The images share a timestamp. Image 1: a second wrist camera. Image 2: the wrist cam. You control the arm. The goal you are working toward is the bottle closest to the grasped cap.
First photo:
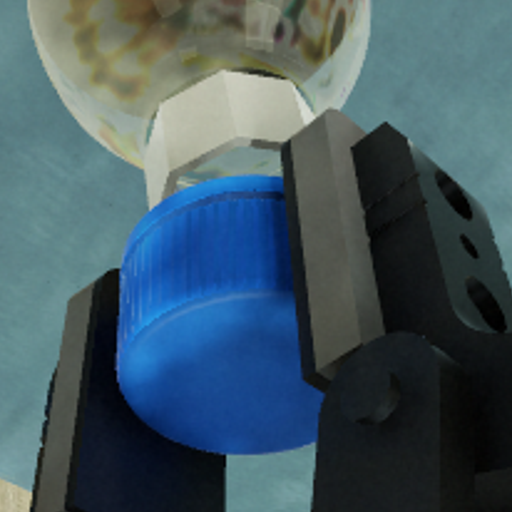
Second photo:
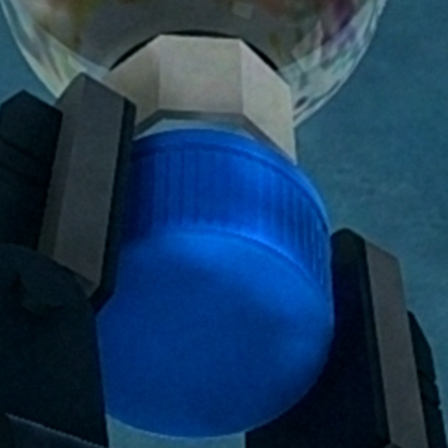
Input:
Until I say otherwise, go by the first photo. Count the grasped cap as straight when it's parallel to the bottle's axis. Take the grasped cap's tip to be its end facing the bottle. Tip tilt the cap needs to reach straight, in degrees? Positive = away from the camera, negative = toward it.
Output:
-2°
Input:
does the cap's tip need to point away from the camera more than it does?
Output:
no
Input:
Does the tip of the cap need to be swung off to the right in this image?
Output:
No.
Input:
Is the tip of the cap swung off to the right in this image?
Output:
Yes.
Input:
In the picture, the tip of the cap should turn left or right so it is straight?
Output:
left
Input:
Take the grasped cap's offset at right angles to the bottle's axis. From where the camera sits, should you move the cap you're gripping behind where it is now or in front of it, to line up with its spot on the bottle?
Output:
Behind
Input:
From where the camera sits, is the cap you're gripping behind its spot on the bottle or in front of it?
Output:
In front
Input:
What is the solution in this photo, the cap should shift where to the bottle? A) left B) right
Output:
B
